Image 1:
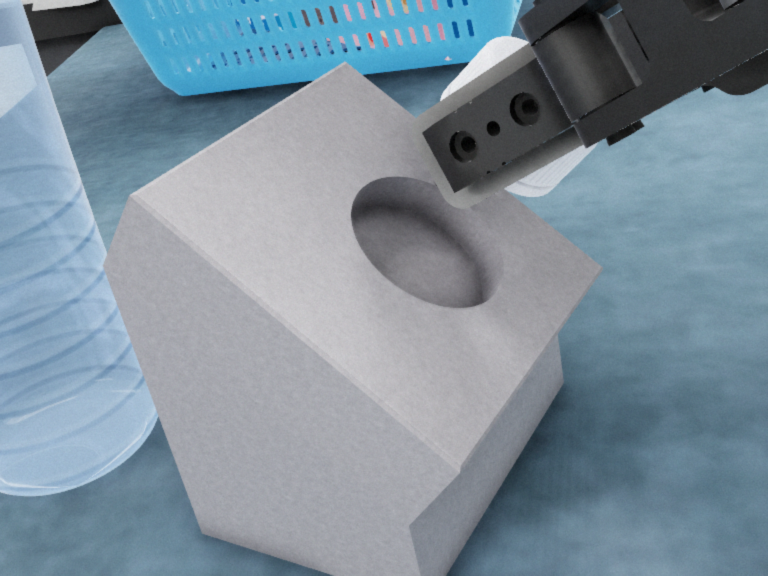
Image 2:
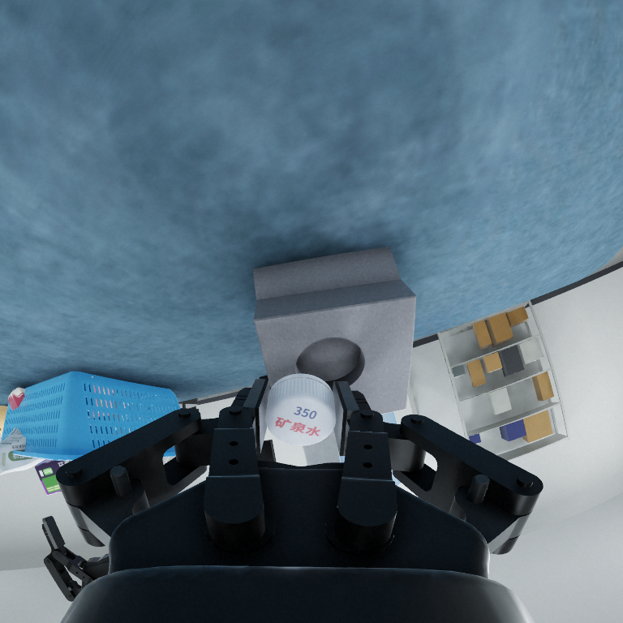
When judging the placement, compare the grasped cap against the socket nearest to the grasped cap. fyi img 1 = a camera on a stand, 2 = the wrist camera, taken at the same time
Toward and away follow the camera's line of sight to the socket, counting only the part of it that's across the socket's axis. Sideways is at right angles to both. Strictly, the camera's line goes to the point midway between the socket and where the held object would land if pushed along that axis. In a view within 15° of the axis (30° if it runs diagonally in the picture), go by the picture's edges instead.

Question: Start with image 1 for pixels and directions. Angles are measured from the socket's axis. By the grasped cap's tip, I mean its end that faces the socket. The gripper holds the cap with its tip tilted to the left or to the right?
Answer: The tip is tilted to the left.
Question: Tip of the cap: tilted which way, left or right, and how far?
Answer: 8° to the left
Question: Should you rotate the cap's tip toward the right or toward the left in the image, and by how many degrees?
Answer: Toward the right, 8°
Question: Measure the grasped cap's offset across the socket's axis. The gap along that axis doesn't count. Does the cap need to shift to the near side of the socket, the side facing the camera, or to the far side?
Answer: near
